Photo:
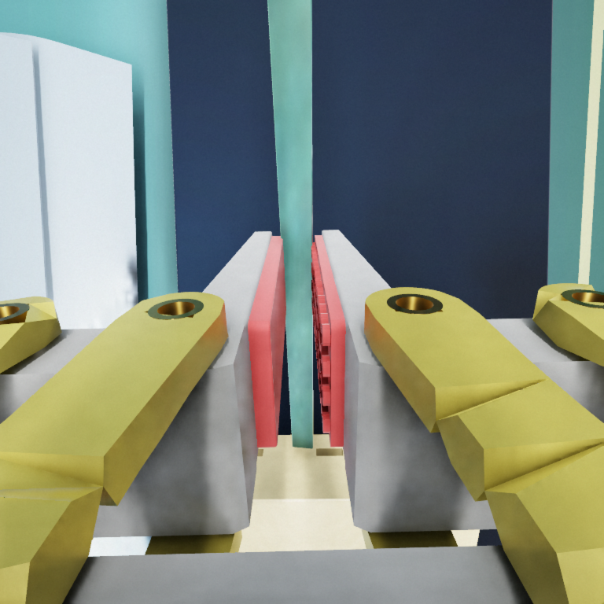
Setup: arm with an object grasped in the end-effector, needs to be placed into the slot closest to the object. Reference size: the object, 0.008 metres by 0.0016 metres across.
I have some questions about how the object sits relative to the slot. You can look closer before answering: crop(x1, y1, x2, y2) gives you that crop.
crop(240, 350, 390, 500)
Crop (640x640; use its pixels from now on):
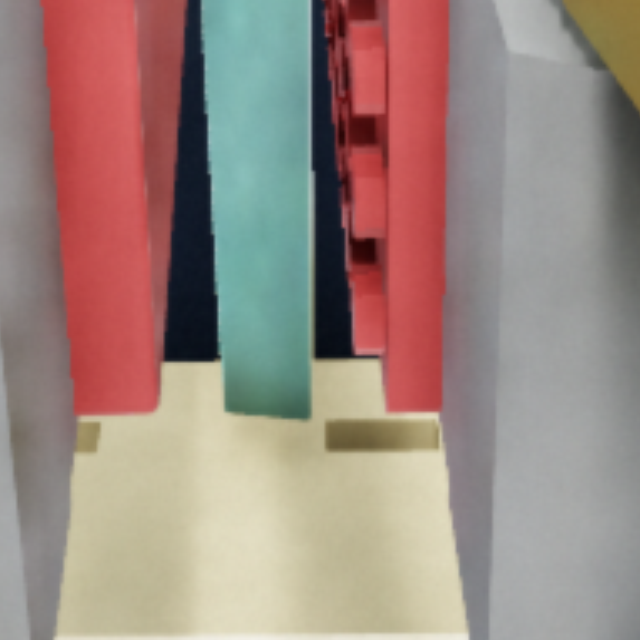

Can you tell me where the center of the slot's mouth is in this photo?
[381, 435]

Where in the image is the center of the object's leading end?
[268, 410]

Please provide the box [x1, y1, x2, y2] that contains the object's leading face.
[223, 398, 312, 422]

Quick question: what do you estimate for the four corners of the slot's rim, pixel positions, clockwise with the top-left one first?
[324, 420], [437, 419], [440, 450], [325, 451]

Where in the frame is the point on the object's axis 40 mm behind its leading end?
[259, 106]

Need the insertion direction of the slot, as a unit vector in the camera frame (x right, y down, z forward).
[0.03, 0.93, 0.37]

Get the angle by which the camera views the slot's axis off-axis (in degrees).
48 deg

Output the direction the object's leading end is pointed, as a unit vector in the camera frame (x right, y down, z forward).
[0.02, 0.80, 0.60]

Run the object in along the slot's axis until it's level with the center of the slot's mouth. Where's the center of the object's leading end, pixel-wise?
[269, 434]

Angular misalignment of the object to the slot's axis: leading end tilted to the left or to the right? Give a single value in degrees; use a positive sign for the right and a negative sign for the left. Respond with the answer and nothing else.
-1

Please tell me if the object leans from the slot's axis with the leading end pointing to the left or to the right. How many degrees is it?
left, 1 deg

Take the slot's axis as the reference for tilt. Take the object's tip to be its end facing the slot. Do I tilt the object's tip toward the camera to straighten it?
Yes.

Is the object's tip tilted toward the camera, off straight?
No.

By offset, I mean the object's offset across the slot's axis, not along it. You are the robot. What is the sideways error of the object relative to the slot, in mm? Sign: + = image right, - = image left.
-10.3 mm
